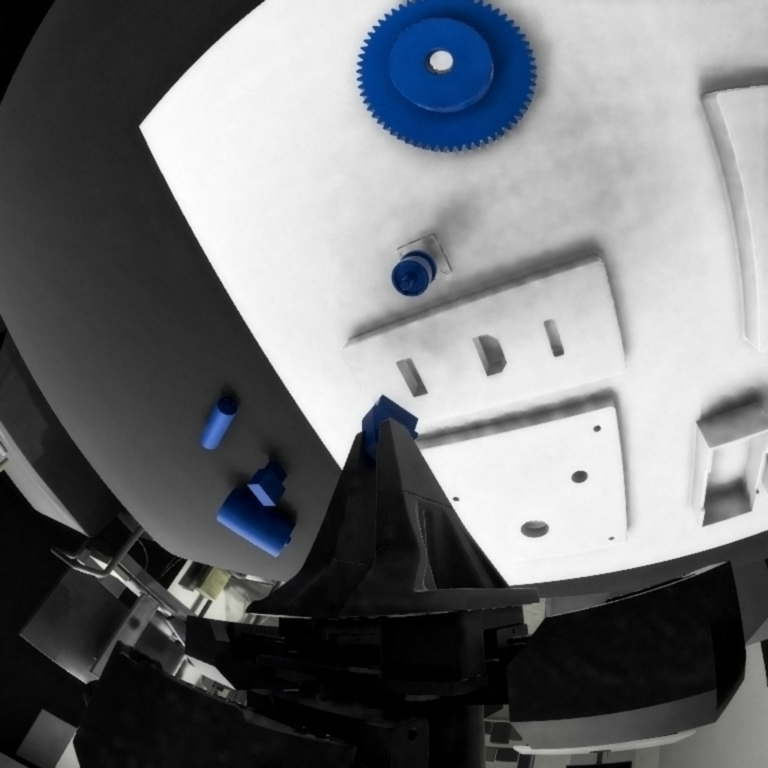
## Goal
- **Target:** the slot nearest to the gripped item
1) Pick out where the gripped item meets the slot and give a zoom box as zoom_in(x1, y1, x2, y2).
zoom_in(350, 330, 470, 450)
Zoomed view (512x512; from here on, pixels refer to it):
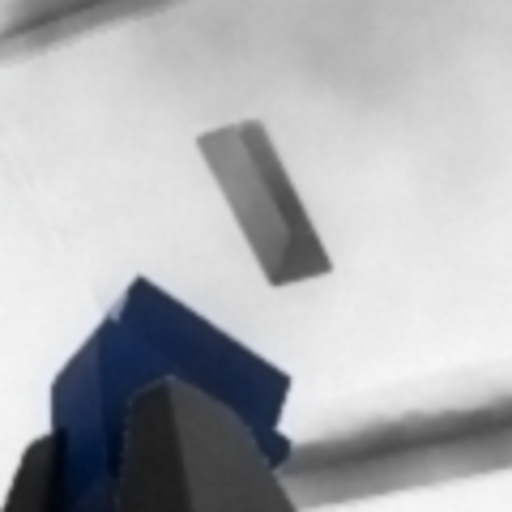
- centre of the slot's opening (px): [264, 204]
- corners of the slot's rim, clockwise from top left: [193, 137], [257, 116], [334, 270], [271, 287]
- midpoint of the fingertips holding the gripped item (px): [134, 429]
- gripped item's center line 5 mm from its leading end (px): [186, 377]
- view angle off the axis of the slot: 34.4°
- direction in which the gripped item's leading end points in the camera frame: [0.26, -0.54, 0.80]
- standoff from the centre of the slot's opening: 19.1 mm
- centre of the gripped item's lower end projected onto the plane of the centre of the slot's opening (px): [245, 240]

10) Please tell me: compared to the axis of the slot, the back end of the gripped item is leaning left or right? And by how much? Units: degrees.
right, 1.4°

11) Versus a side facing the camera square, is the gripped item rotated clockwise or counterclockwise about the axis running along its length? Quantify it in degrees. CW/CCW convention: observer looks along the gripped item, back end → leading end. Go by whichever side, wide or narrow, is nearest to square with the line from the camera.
clockwise, 16.2°

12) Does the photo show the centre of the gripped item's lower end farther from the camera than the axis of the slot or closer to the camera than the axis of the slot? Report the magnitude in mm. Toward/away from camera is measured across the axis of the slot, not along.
farther, 5.3 mm

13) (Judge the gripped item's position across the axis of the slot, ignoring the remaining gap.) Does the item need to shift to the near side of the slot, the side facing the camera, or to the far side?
near

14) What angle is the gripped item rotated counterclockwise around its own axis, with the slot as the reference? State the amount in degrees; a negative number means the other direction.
30.3
